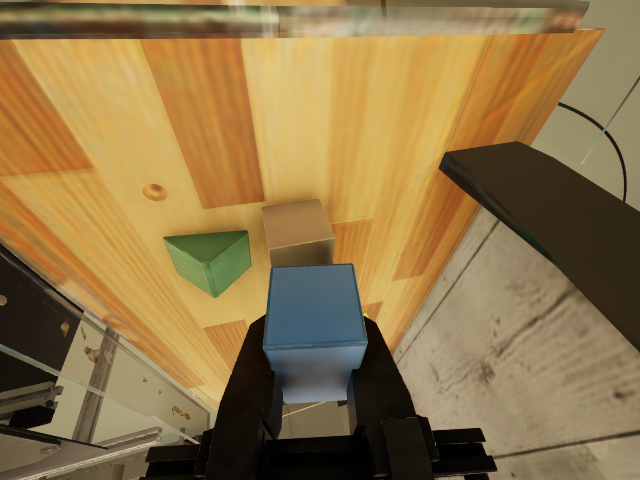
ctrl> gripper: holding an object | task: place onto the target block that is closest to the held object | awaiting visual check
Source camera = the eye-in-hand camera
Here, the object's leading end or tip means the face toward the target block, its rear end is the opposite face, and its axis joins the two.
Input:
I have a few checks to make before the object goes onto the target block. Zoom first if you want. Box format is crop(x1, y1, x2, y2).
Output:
crop(170, 170, 410, 410)
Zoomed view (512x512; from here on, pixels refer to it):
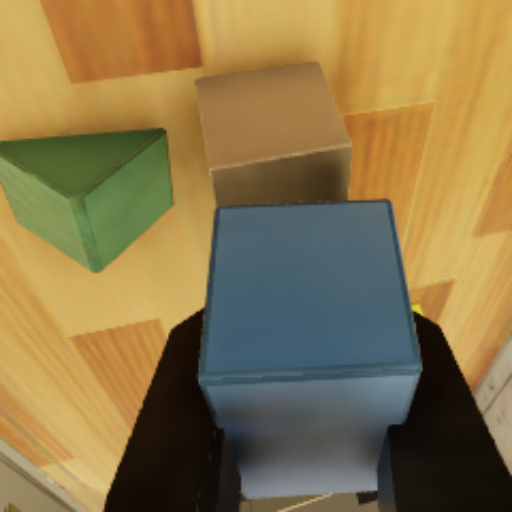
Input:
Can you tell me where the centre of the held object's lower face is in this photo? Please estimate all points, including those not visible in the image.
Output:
x=306, y=294
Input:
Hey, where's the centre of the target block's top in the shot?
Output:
x=285, y=203
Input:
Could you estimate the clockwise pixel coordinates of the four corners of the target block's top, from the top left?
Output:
x=207, y=170, x=355, y=143, x=348, y=230, x=224, y=255
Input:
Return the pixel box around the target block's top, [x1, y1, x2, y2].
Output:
[207, 143, 355, 255]
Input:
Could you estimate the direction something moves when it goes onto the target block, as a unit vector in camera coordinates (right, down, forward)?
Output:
[-0.25, -0.71, 0.66]
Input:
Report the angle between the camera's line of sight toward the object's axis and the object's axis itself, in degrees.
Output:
61°
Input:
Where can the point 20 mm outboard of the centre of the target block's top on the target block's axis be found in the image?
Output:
x=306, y=282
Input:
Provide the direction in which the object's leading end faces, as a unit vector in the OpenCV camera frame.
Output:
[-0.05, -0.72, 0.69]
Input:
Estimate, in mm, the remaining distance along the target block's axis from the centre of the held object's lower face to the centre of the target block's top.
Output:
20.1 mm
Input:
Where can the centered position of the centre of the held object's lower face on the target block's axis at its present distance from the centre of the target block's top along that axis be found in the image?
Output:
x=306, y=283
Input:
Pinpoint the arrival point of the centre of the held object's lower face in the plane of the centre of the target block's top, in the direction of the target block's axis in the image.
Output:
x=286, y=215
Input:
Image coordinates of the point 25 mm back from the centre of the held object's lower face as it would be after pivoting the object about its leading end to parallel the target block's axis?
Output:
x=340, y=423
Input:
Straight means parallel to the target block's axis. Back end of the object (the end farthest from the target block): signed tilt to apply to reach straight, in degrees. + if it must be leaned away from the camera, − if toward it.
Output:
2°
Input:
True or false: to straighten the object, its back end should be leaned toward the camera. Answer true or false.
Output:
false
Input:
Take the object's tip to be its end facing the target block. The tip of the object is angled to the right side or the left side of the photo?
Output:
It is angled to the right side.
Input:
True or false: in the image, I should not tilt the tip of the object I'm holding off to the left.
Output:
False
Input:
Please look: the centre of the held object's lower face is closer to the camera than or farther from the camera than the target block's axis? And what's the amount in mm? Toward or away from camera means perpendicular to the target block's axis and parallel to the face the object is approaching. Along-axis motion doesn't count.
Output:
farther, 4.3 mm
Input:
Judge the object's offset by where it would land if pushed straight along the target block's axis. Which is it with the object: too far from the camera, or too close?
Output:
Too far from the camera, 4.3 mm.
